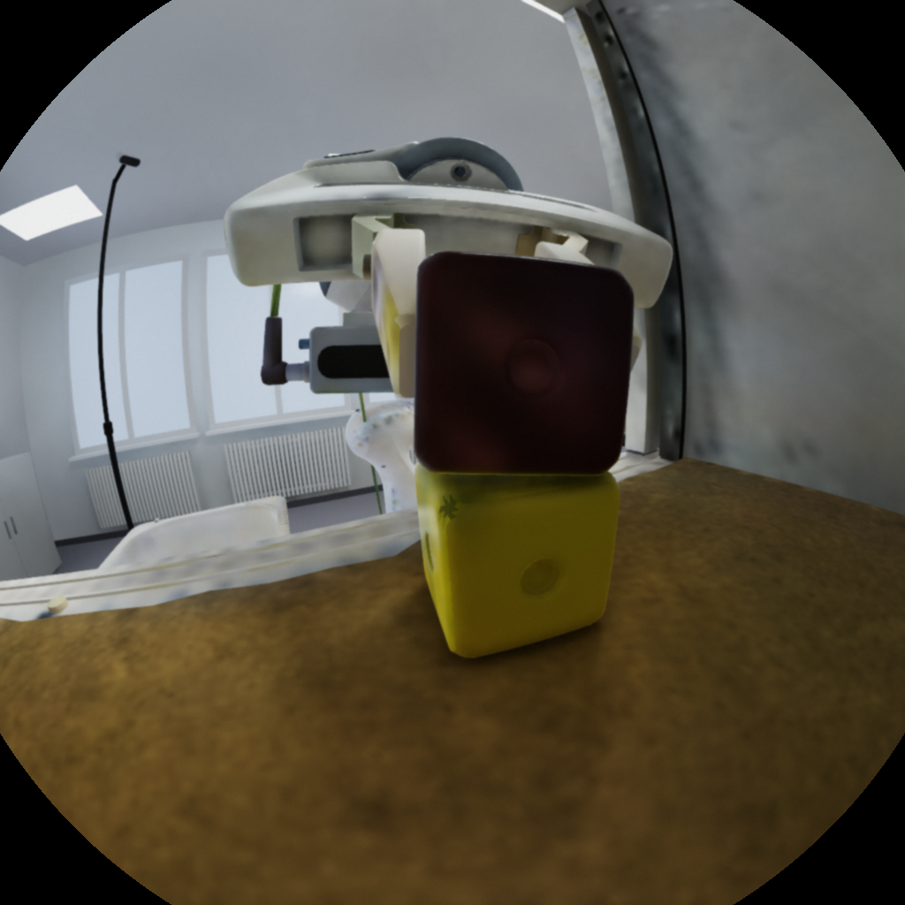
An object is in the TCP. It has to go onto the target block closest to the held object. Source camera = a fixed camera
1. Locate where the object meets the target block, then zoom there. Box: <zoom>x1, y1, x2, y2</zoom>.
<zoom>320, 240, 640, 560</zoom>
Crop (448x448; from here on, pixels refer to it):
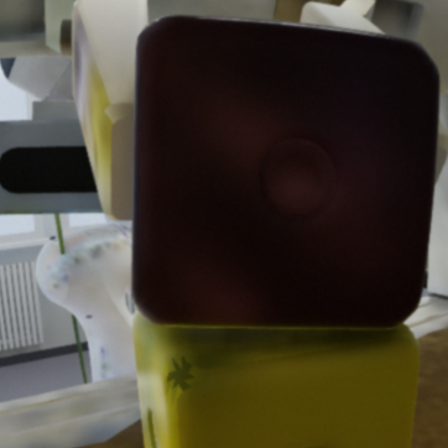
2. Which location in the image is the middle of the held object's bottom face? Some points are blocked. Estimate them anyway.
[261, 294]
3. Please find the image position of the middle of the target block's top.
[263, 309]
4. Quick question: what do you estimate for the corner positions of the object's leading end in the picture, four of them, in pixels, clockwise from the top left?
[149, 266], [337, 271], [419, 335], [134, 332]
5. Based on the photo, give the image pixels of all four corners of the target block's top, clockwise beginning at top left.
[135, 295], [313, 278], [424, 326], [177, 362]
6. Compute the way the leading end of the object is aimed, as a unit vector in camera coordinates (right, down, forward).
[-0.03, 0.96, 0.27]
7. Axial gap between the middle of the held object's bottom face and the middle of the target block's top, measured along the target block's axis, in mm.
2.3 mm
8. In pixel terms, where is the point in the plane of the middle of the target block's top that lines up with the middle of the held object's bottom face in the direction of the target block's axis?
[261, 309]
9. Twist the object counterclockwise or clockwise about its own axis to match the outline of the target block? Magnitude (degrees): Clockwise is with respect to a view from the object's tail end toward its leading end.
12 degrees counterclockwise
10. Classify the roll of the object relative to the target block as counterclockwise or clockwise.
Clockwise
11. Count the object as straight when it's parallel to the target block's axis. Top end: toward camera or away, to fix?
away
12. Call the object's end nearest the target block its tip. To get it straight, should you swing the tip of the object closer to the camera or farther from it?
closer
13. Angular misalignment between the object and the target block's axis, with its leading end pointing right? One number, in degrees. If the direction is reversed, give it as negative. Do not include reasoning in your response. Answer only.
-5
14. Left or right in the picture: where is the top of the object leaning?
Right
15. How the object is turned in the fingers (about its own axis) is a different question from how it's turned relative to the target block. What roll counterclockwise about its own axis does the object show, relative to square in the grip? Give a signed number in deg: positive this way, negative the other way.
-5
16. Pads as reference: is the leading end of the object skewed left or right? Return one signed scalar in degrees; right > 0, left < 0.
1
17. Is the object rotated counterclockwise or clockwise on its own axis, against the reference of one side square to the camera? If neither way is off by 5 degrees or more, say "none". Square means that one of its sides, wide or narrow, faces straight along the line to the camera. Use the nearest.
Counterclockwise
